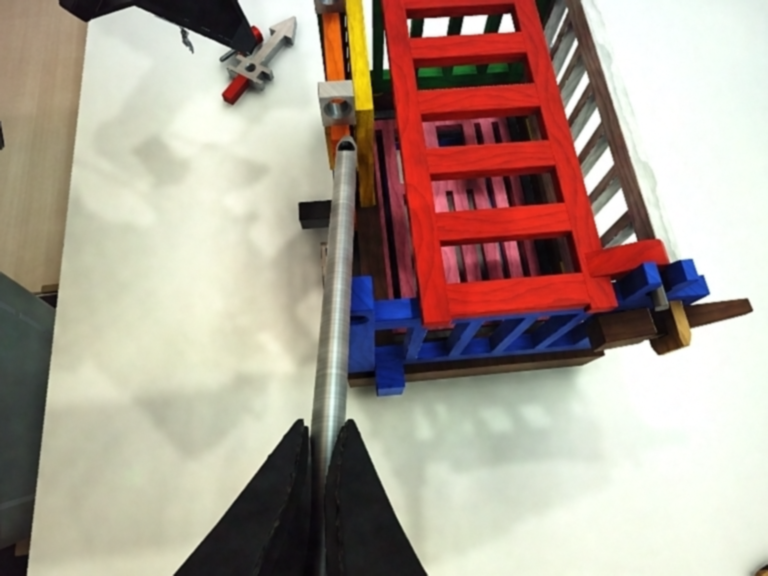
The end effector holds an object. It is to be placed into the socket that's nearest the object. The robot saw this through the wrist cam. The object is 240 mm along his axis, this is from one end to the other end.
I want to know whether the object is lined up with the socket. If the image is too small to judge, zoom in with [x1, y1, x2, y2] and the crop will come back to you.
[260, 60, 420, 220]
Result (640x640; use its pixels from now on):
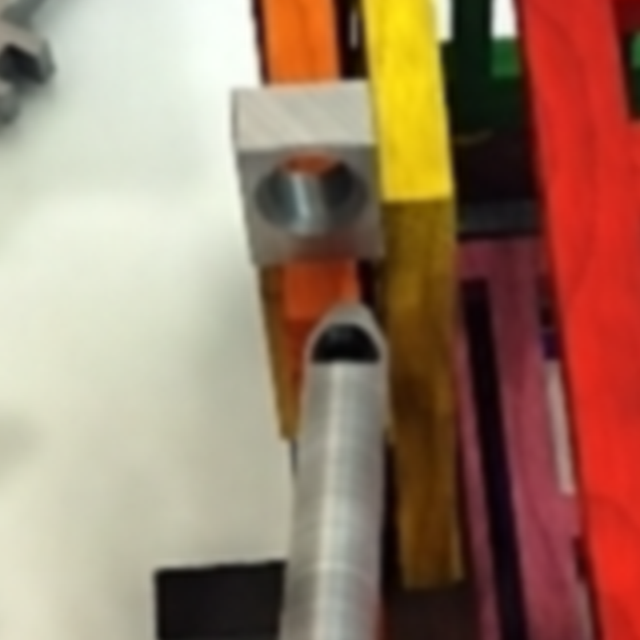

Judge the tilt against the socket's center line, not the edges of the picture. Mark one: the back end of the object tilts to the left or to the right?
left

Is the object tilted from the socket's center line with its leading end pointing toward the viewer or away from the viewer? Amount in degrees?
Away, 20 degrees

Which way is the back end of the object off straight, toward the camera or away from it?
Toward the camera, by 20°.
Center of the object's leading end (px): [349, 319]
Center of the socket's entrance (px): [311, 195]
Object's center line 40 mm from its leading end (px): [332, 584]
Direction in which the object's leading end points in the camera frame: [-0.01, -0.76, 0.65]
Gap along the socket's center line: 15.3 mm
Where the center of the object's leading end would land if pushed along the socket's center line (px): [339, 194]
